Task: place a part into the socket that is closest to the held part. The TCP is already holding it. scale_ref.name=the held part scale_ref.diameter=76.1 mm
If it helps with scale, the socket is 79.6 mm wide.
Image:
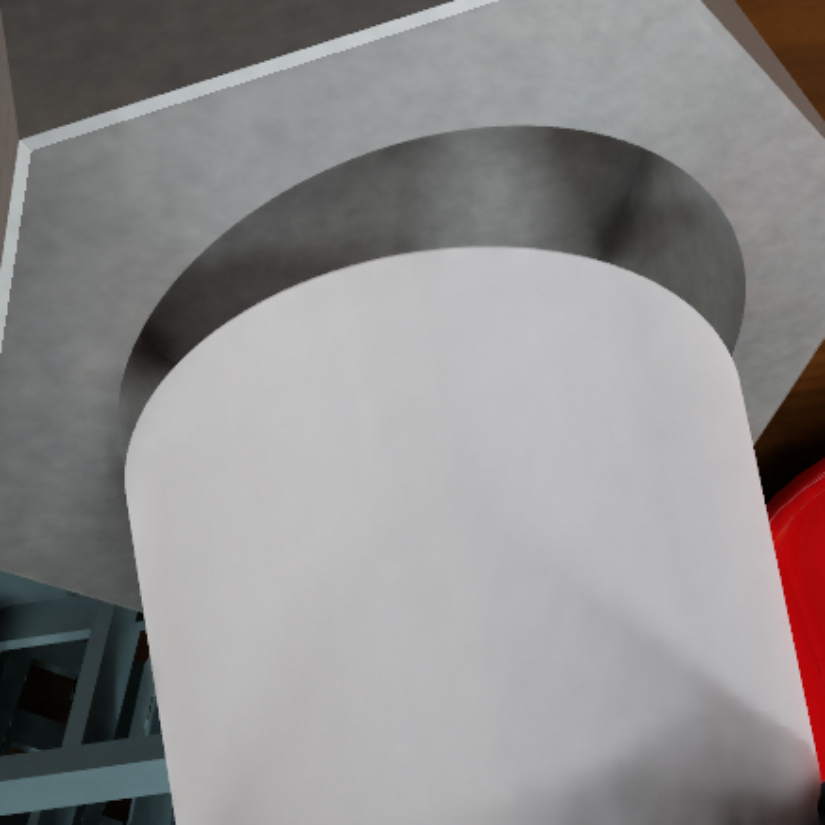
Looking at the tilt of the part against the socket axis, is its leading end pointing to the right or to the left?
right
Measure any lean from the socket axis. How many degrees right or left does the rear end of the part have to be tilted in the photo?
8° right.
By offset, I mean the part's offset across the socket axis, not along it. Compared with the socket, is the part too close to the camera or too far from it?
Too far
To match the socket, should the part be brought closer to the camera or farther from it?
Closer
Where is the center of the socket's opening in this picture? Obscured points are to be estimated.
[451, 387]
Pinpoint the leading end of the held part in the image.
[445, 464]
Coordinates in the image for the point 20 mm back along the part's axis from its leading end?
[469, 600]
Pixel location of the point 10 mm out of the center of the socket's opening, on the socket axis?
[474, 446]
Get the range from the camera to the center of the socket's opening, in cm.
17.3 cm
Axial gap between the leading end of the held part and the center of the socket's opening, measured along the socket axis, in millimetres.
6.2 mm
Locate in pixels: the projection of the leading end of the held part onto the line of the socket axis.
[465, 423]
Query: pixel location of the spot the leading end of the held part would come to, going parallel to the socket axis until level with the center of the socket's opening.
[431, 428]
